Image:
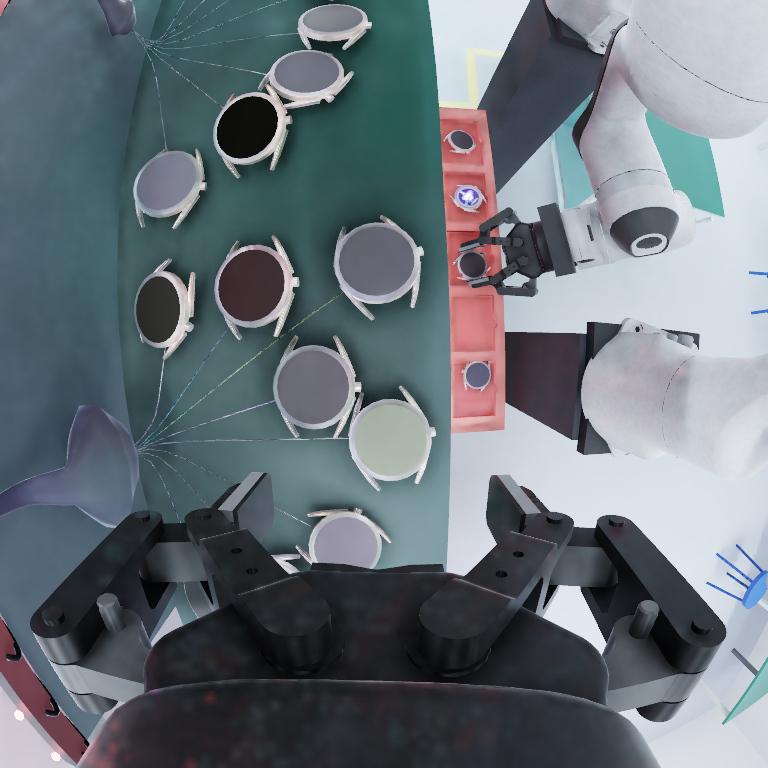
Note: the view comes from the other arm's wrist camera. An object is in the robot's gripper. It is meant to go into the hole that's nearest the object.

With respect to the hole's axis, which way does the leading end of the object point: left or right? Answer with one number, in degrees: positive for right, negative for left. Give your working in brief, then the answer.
Leading end at (471, 266)
10 mm back along its center line: (472, 264)
If it were straight, that would be at (472, 265)
The difference has a component of 0.3 px left
At about 0.62 px/mm, that's 0.3 / 0.62 = 0.5 mm
Its tail end leans asin(0.5 / 10) = 3° that way, so its leading end points right
Answer: 3
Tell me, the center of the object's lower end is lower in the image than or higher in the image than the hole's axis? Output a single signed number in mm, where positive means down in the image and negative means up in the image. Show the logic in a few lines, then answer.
Leading end at (471, 266), hole at (470, 257)
Gap along the axis ≈ 10.5 mm
Pushed straight in, it lands at (469, 267)
Its miss has a component of 9.4 px down in the image
Scale that way ≈ 0.61 px/mm
Offset = 9.4 / 0.61 = 15.4 mm
Answer: 15.4
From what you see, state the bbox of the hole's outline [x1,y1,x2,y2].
[443, 230, 495, 286]
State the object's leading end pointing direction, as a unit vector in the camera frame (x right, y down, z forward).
[0.03, -0.10, 0.99]
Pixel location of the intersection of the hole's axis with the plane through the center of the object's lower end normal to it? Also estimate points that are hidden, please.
(471, 256)
